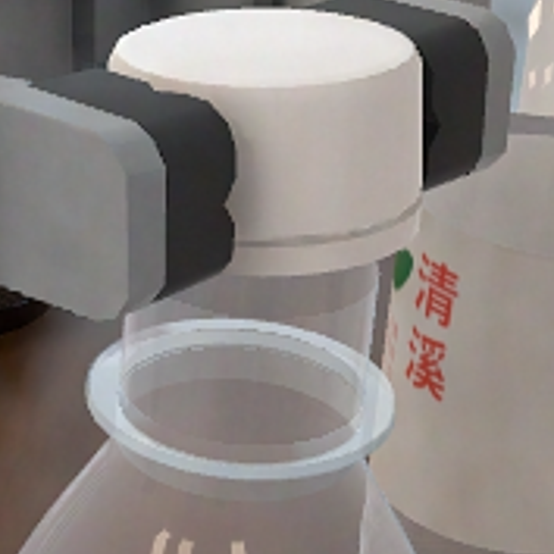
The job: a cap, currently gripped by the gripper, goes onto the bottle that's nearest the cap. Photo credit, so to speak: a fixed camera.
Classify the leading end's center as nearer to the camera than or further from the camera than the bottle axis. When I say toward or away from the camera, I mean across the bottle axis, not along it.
Nearer
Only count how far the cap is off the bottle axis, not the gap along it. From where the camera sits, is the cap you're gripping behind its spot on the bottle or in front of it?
In front
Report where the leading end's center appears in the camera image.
(266, 222)
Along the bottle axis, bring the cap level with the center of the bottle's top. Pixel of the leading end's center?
(249, 400)
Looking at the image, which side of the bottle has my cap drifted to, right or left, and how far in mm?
Right, 1 mm
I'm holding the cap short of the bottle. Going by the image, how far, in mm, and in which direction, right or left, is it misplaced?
1 mm, right
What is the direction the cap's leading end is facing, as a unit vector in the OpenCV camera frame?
[-0.01, 0.90, 0.43]
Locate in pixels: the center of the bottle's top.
(242, 383)
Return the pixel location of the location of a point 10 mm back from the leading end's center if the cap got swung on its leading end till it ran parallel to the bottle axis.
(274, 129)
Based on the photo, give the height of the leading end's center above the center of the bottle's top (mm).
20
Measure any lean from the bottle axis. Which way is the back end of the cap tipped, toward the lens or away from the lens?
Away from the lens
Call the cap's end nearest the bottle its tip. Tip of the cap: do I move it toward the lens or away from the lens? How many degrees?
Away from the lens, 5°
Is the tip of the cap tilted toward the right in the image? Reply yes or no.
yes
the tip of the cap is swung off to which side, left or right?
right
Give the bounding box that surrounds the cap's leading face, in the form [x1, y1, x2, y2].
[111, 174, 419, 277]
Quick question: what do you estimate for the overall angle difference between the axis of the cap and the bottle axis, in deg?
7
